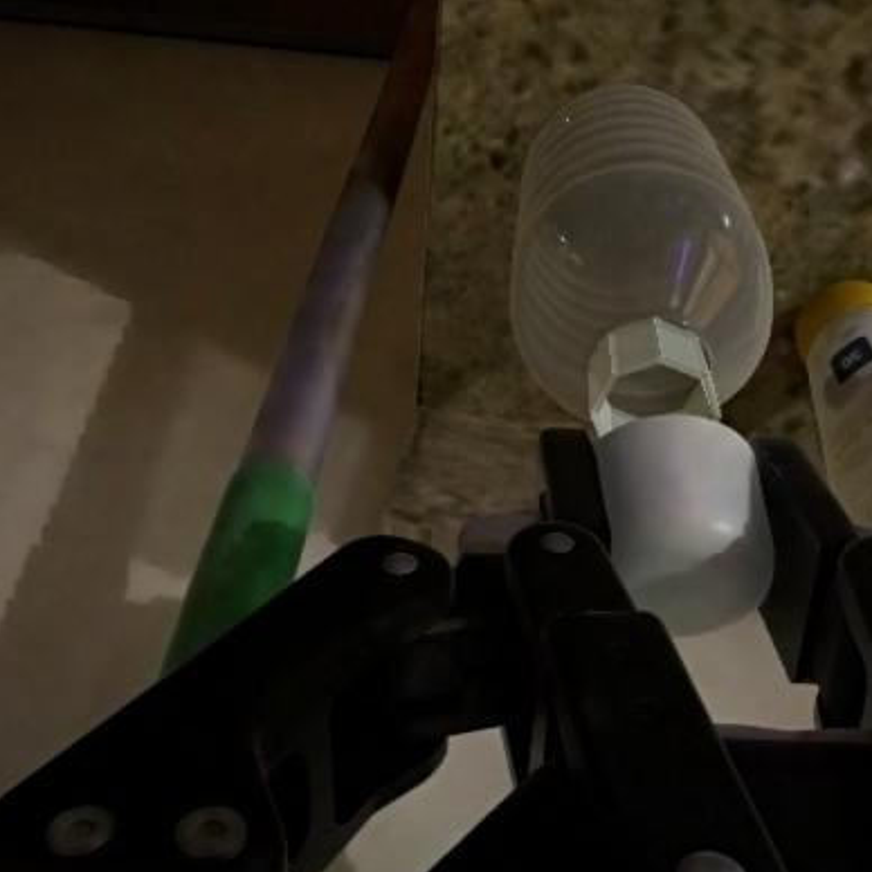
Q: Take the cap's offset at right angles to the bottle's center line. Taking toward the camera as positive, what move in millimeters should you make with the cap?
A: -1.8 mm
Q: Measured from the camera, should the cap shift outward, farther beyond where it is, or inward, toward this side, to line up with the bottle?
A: Outward
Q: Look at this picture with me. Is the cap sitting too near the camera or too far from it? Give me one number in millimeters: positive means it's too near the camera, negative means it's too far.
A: +1.8 mm
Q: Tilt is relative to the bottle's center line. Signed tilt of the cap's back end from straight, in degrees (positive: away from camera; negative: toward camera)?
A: +16°
